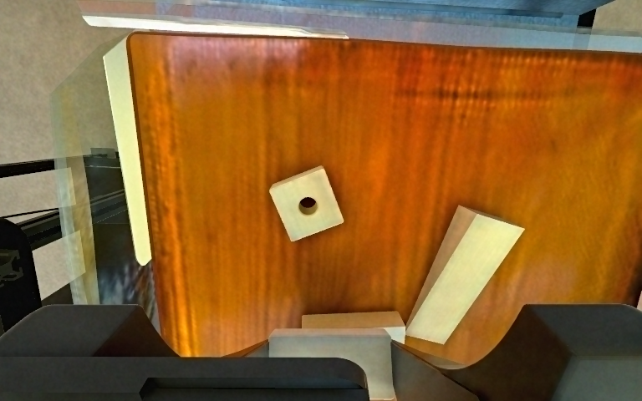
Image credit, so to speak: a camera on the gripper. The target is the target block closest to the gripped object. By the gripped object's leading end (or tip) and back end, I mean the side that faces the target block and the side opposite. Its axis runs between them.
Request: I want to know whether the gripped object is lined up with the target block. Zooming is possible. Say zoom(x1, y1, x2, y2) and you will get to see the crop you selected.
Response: zoom(200, 151, 450, 401)
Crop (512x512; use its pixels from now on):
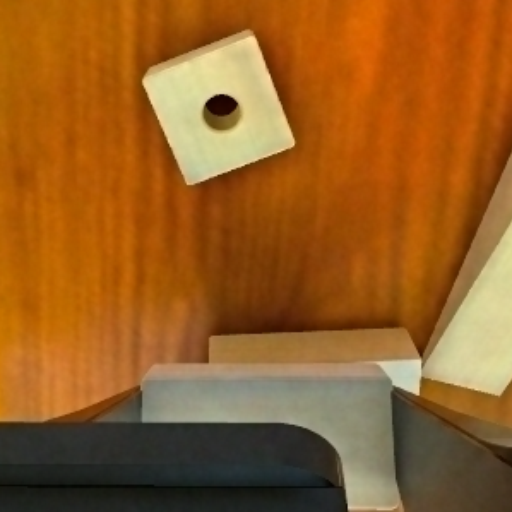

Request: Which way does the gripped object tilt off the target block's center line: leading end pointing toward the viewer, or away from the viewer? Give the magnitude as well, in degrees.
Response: 26.1 degrees away

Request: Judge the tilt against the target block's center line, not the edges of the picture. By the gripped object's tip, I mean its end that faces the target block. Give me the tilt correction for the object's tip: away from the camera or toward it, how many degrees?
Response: Toward the camera, 26.1°

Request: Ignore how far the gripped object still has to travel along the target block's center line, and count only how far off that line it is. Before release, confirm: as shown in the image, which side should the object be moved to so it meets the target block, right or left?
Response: Right

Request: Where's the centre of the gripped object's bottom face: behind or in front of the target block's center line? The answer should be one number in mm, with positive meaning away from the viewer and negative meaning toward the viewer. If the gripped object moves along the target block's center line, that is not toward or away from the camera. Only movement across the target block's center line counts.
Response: -9.5

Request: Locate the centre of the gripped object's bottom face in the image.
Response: x=266, y=421

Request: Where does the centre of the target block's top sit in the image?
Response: x=315, y=407

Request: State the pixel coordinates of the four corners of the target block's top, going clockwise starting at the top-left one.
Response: x=207, y=367, x=423, y=357, x=417, y=445, x=210, y=456

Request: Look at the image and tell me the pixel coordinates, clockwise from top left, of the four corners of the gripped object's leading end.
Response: x=151, y=362, x=380, y=362, x=387, y=483, x=148, y=482

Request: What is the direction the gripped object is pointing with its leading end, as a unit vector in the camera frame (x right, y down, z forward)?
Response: [0.02, 0.21, 0.98]

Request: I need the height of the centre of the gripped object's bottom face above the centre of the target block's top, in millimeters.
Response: 12.3

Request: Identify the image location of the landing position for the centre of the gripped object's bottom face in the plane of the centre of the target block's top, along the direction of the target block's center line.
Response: x=262, y=388
